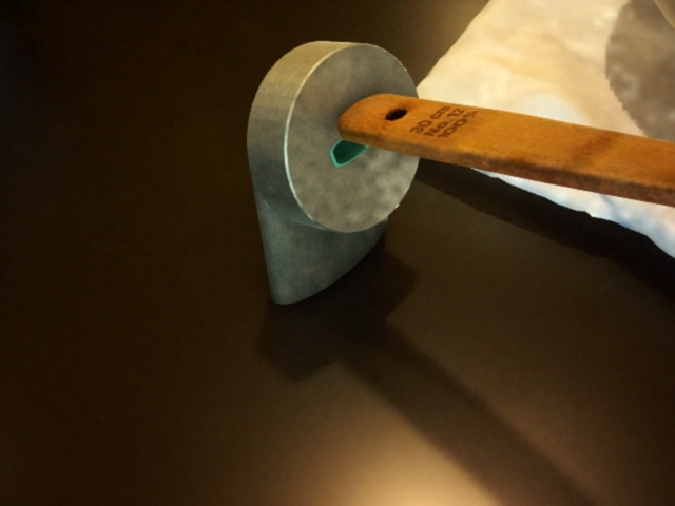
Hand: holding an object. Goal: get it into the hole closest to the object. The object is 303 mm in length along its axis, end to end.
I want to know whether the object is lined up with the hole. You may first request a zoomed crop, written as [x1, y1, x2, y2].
[220, 0, 570, 350]
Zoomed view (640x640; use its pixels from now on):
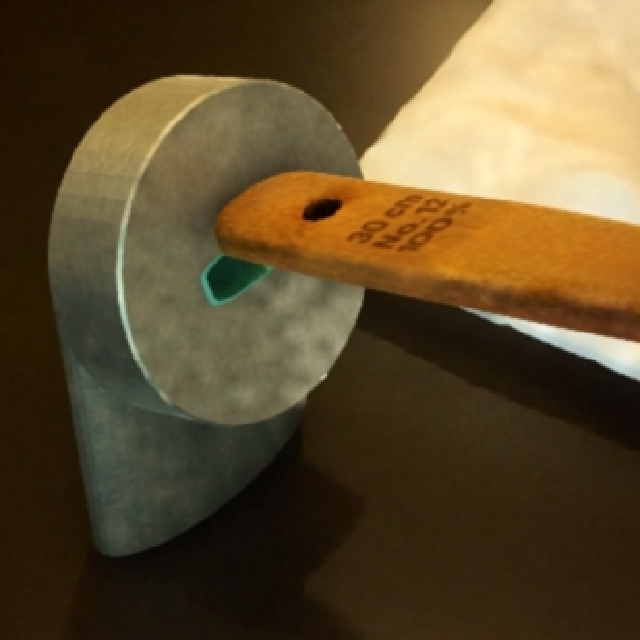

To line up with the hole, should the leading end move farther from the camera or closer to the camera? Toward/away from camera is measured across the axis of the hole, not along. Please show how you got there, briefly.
Leading end at [245, 211], hole at [254, 257]
Gap along the axis ≈ 2.1 mm
Pushed straight in, it lands at [237, 210]
Its miss has a component of 23.5 px closer to the camera
Scale that way ≈ 4.14 px/mm
Offset = 23.5 / 4.14 = 5.7 mm
Answer: farther

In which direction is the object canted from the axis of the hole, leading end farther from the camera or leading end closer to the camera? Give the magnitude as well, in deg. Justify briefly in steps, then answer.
Leading end at [245, 211]
50 mm back along its center line: [467, 248]
If it were straight, that would be at [470, 239]
The difference has a component of 1.4 px closer to the camera
At about 4.18 px/mm, that's 1.4 / 4.18 = 0.3 mm
Its tail end leans asin(0.3 / 50) = 0° that way
Answer: 0°

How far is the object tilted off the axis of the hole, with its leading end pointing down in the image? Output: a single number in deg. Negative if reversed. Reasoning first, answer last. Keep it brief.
Leading end at [245, 211]
50 mm back along its center line: [467, 248]
If it were straight, that would be at [470, 239]
The difference has a component of 9.2 px down in the image
At about 6.61 px/mm, that's 9.2 / 6.61 = 1.4 mm
Its tail end leans asin(1.4 / 50) = 2° that way, so its leading end points up in the image
Answer: -2
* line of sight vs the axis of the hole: 44°
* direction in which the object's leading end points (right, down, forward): [-0.66, -0.21, 0.72]
